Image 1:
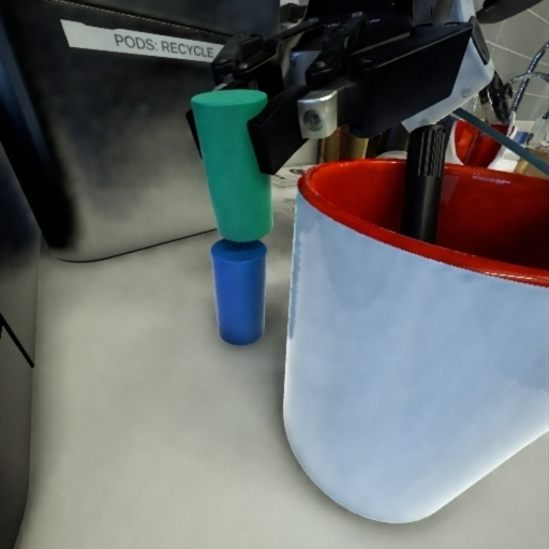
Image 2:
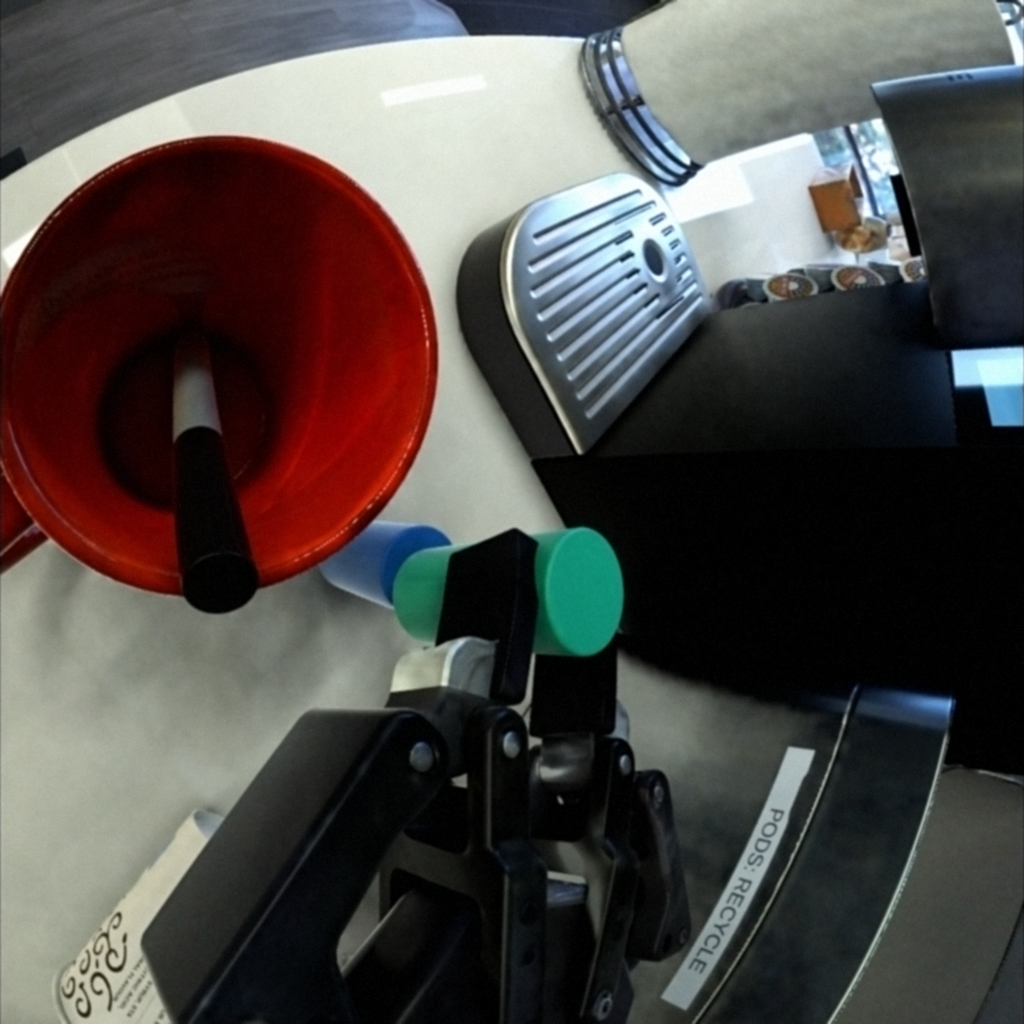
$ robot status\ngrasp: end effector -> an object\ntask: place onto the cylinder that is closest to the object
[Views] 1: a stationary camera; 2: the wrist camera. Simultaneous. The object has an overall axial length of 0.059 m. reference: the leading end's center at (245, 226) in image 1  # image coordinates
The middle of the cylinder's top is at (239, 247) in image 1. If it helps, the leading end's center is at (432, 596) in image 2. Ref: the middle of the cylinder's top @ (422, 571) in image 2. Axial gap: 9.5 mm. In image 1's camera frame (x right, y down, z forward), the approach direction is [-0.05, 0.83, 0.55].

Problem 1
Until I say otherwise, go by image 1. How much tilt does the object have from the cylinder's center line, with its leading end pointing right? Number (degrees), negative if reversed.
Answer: 6
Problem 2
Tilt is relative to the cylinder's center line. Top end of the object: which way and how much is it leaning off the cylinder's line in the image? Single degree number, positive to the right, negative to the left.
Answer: -6°
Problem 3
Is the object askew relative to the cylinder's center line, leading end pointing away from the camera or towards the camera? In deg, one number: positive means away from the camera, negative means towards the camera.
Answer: 8
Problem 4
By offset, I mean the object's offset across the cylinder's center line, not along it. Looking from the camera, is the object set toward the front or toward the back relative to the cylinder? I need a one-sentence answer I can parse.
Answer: It is set toward the back.
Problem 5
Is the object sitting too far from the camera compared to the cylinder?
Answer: Yes
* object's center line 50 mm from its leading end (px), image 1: (232, 121)
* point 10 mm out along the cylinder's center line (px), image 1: (238, 230)
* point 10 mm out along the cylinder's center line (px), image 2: (439, 575)
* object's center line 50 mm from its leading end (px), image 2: (559, 593)
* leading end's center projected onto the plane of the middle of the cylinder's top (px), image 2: (416, 591)
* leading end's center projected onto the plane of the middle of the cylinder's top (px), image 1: (245, 242)
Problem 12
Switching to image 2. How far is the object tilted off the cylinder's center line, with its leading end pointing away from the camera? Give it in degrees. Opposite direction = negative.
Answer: -1
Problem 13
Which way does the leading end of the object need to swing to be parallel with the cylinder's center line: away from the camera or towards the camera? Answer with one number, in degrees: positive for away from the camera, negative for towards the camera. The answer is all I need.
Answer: 1
